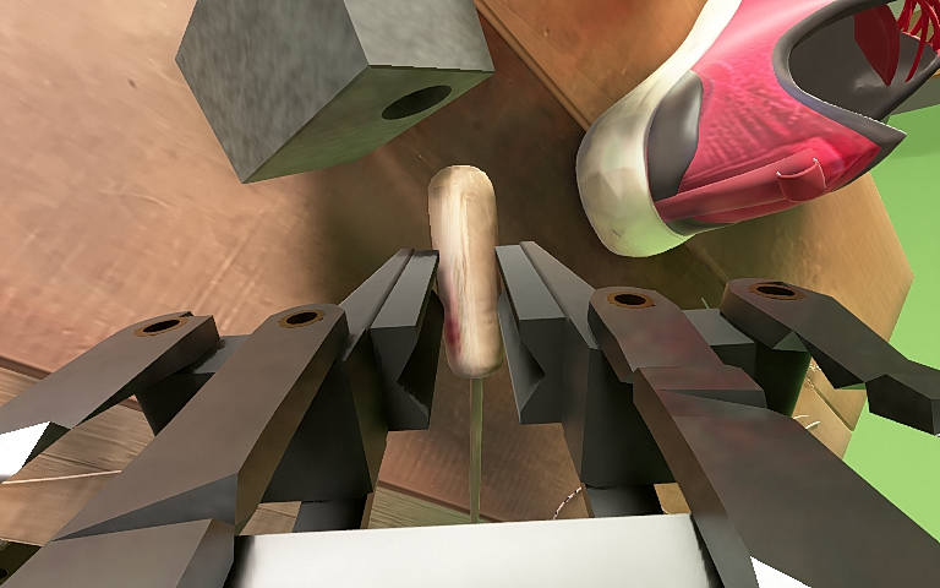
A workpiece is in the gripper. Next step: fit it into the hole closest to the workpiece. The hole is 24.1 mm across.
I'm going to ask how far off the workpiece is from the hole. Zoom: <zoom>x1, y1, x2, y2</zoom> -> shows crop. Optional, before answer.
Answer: <zoom>250, 30, 780, 560</zoom>
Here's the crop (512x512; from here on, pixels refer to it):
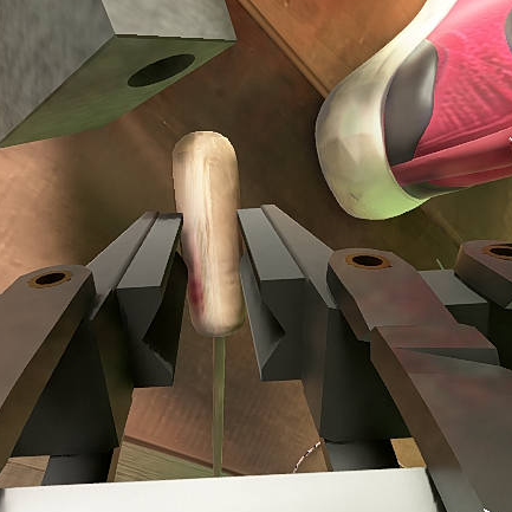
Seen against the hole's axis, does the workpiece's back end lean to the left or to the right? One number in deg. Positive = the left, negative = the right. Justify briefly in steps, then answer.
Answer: Leading end at [200, 132]
50 mm back along its center line: [214, 280]
If it were straight, that would be at [250, 269]
The difference has a component of 36.7 px to the left
At about 2.78 px/mm, that's 36.7 / 2.78 = 13.2 mm
Its back end leans asin(13.2 / 50) = 15° that way, so its leading end points to the right
Answer: 15
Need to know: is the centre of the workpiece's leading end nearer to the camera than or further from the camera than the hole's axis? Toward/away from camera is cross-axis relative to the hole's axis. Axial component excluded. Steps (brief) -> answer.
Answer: Leading end at [200, 132], hole at [161, 71]
Gap along the axis ≈ 23.2 mm
Pushed straight in, it lands at [173, 57]
Its miss has a component of 8.6 px nearer to the camera
Scale that way ≈ 0.9 px/mm
Offset = 8.6 / 0.9 = 9.6 mm
Answer: Nearer
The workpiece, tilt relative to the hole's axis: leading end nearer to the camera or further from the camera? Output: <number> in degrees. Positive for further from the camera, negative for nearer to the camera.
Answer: 4
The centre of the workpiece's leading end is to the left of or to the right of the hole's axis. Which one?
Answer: Right
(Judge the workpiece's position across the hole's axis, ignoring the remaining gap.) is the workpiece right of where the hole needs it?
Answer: yes
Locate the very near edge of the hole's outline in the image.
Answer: [156, 61]
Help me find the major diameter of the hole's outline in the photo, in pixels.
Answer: 72
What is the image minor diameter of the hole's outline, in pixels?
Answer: 20
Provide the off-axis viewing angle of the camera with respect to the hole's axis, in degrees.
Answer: 76
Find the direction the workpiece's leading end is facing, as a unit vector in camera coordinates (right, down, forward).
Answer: [-0.09, -0.97, -0.21]
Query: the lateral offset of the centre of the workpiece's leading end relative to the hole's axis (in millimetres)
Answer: 10.8
